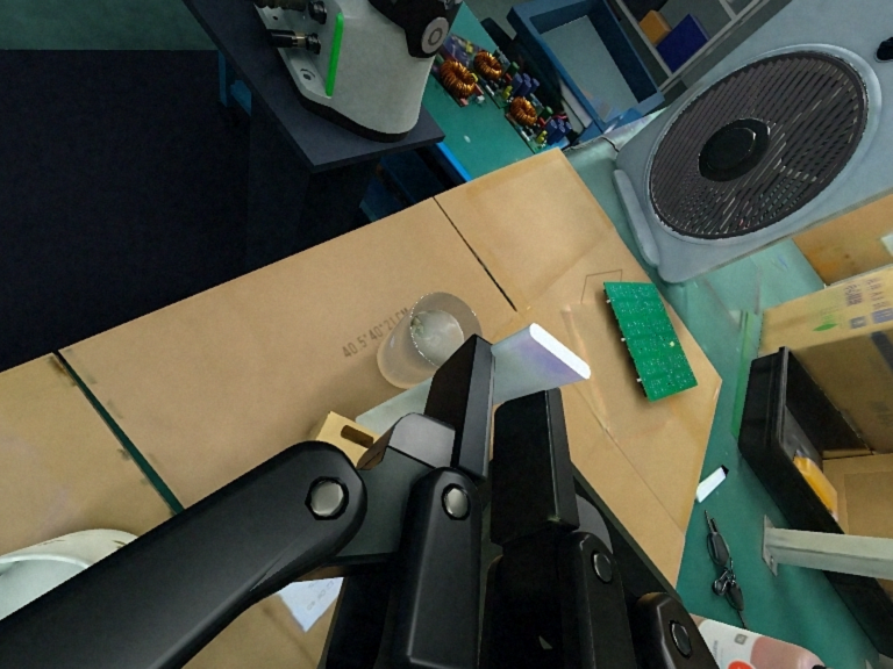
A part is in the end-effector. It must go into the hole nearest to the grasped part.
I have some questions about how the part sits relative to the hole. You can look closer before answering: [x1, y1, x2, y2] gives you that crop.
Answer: [260, 360, 400, 500]
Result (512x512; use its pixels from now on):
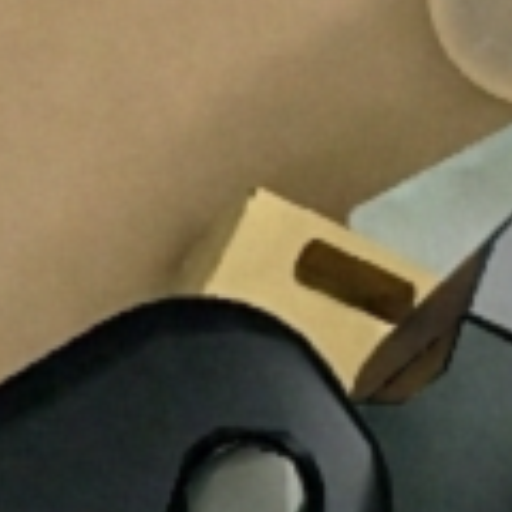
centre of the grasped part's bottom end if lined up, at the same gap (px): (462, 248)
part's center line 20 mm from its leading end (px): (444, 230)
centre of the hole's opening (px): (356, 282)
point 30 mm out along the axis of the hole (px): (402, 267)
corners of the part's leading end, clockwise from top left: (354, 204), (462, 262), (451, 285), (342, 227)
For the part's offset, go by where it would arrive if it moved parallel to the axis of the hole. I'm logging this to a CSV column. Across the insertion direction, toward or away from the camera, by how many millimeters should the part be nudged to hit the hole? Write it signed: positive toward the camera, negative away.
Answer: -9
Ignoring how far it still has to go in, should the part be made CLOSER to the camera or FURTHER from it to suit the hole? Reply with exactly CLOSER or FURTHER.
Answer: FURTHER
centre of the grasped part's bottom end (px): (403, 244)
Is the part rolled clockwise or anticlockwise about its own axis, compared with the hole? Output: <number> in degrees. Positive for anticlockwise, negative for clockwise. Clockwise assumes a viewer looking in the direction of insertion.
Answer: -3
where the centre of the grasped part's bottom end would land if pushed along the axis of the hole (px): (306, 280)
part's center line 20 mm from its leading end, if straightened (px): (446, 229)
